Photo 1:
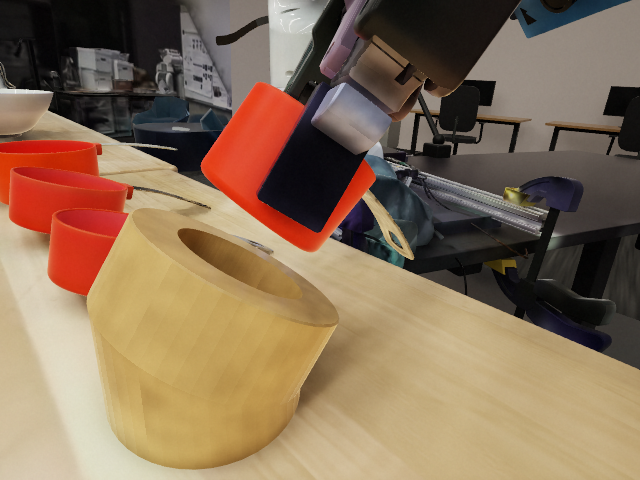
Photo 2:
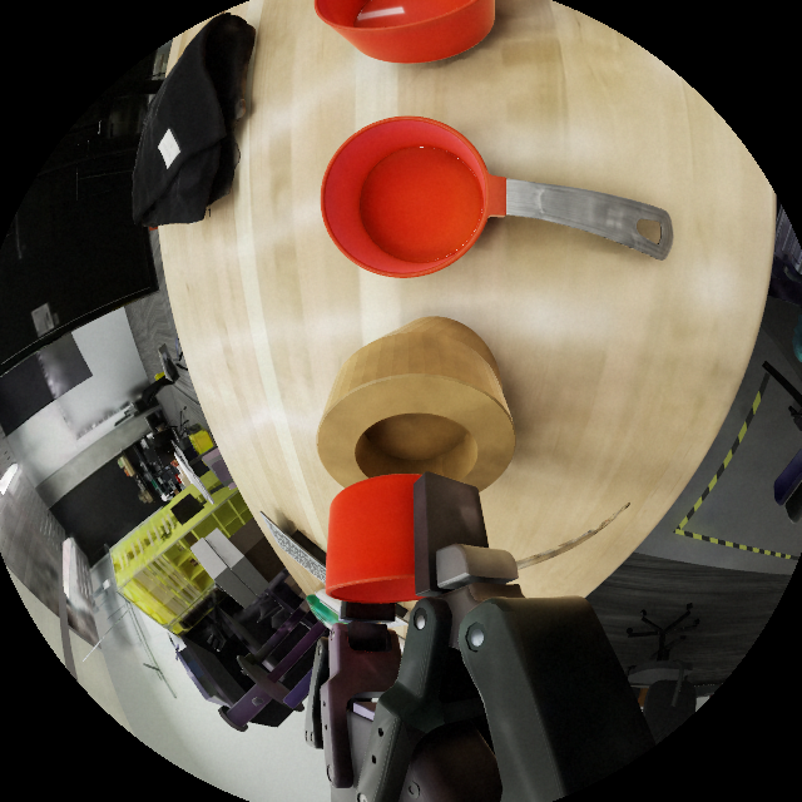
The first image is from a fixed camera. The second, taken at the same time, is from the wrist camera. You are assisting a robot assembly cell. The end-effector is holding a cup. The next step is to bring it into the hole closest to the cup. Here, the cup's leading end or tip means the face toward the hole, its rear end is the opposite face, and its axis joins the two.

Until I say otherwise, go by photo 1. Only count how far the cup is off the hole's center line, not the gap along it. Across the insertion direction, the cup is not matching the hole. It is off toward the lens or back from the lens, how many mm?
Toward the lens, 9 mm.
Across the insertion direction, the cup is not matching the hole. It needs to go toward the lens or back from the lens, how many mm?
Back from the lens, 9 mm.
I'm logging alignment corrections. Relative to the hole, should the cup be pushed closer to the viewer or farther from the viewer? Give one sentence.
It should be pushed farther from the viewer.
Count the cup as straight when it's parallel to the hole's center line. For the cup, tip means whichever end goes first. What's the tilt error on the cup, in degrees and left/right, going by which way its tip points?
9° left
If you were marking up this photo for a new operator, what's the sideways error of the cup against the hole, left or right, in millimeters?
Left, 4 mm
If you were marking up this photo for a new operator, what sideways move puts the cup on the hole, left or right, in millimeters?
Right, 4 mm
